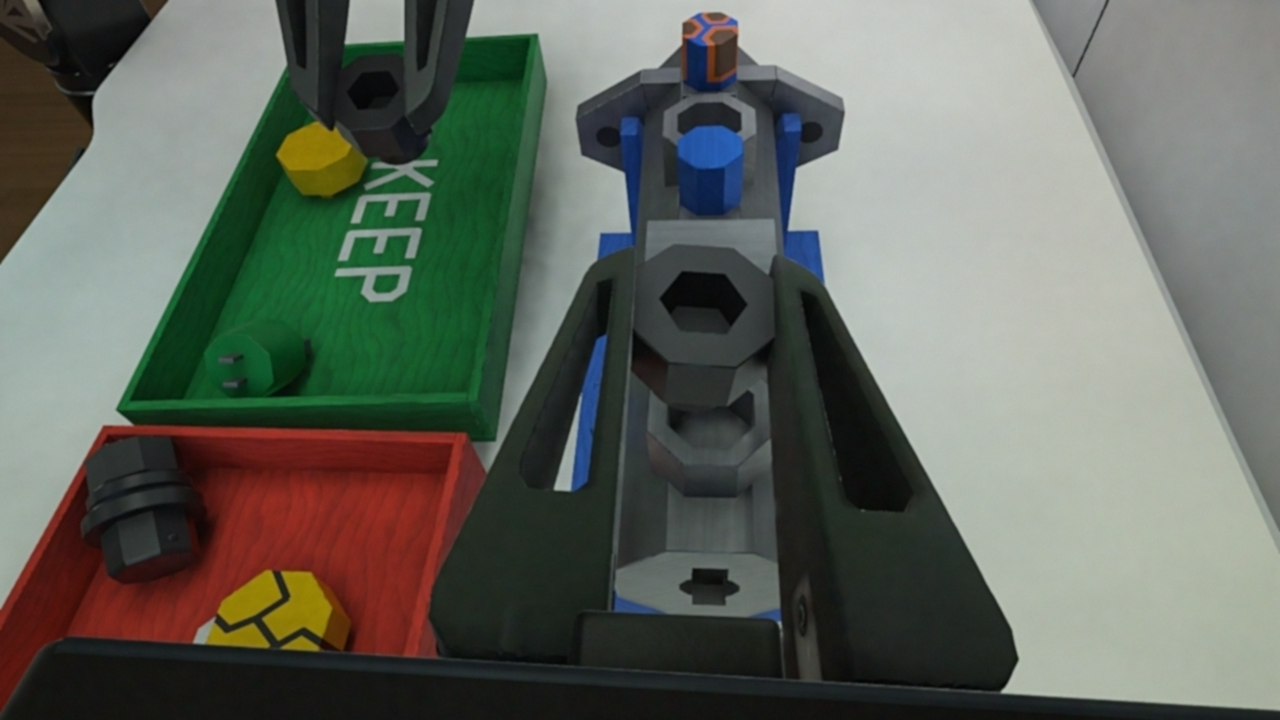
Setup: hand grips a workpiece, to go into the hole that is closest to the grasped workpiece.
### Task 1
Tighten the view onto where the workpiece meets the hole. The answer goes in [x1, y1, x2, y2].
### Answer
[510, 250, 820, 560]
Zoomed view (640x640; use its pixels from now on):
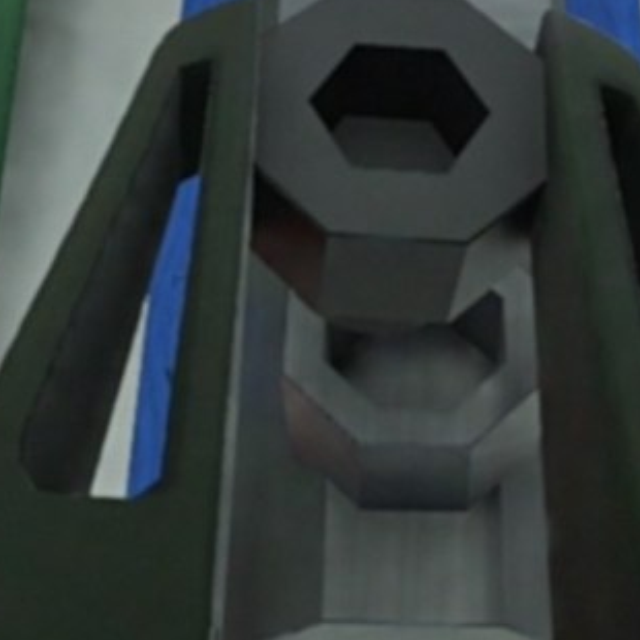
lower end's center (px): (373, 254)
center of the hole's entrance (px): (414, 328)
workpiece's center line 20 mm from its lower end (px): (397, 114)
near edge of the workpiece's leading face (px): (372, 335)
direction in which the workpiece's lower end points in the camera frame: [-0.04, 0.56, 0.83]
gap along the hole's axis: 18 mm
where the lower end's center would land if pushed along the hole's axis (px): (375, 355)

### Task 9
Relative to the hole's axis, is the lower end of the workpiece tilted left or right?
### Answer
left

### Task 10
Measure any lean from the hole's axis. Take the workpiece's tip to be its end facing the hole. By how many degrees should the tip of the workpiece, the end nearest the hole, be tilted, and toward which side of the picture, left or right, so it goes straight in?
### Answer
6° to the right

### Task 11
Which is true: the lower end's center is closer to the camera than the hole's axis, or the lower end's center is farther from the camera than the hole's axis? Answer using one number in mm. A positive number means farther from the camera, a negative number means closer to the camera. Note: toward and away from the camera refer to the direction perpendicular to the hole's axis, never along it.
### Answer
-3

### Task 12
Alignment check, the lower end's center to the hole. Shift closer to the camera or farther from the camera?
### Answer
farther

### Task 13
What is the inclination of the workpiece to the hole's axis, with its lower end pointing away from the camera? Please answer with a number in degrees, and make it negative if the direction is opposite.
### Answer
1
